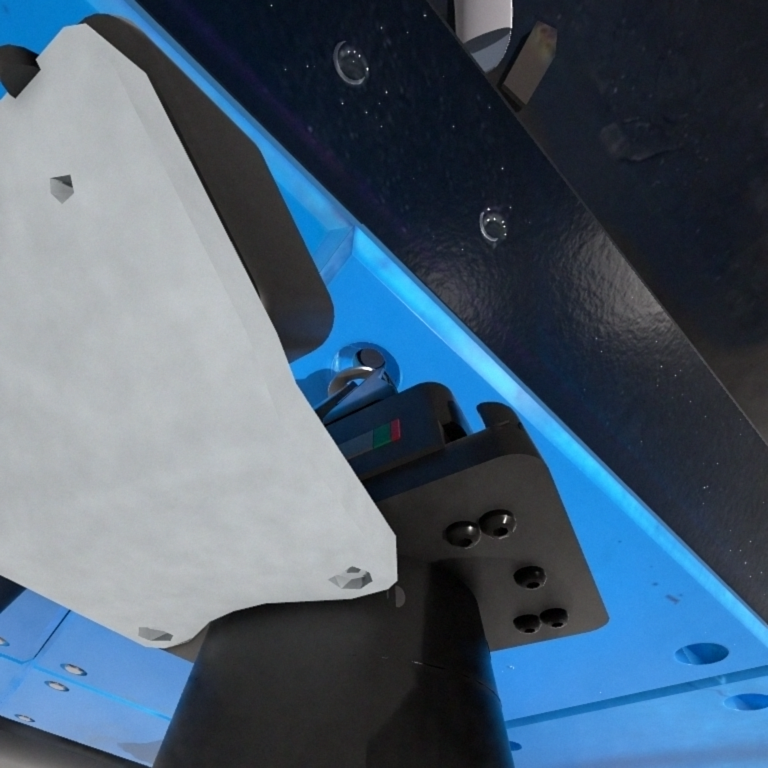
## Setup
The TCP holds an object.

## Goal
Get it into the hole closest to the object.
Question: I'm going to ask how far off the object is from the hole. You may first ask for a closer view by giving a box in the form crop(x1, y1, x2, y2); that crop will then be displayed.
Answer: crop(270, 300, 410, 440)
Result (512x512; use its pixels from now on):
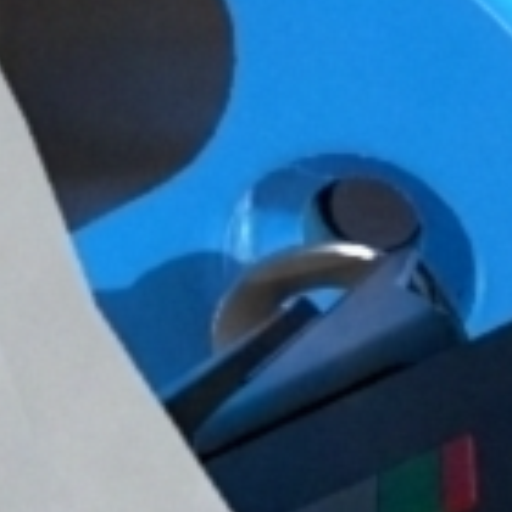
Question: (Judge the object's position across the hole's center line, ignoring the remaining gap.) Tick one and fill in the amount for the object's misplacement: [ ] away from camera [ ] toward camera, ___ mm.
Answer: Toward camera, 2.0 mm
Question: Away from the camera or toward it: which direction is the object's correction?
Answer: Away from the camera.
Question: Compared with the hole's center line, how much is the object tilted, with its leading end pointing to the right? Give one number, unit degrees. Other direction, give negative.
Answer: -17.0
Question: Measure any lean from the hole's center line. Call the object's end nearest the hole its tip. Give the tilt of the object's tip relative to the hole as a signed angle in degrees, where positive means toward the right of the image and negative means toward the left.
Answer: -17.0°
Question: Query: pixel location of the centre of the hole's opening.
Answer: (347, 275)
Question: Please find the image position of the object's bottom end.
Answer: (322, 331)
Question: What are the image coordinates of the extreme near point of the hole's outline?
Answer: (387, 162)
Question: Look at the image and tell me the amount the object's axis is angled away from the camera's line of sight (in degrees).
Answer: 35.5
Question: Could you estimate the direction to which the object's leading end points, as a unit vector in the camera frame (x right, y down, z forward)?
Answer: [-0.17, -0.55, 0.81]
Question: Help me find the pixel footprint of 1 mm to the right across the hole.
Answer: 6.4
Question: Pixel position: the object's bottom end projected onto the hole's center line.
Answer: (322, 344)
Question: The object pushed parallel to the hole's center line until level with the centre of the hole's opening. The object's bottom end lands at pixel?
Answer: (347, 263)
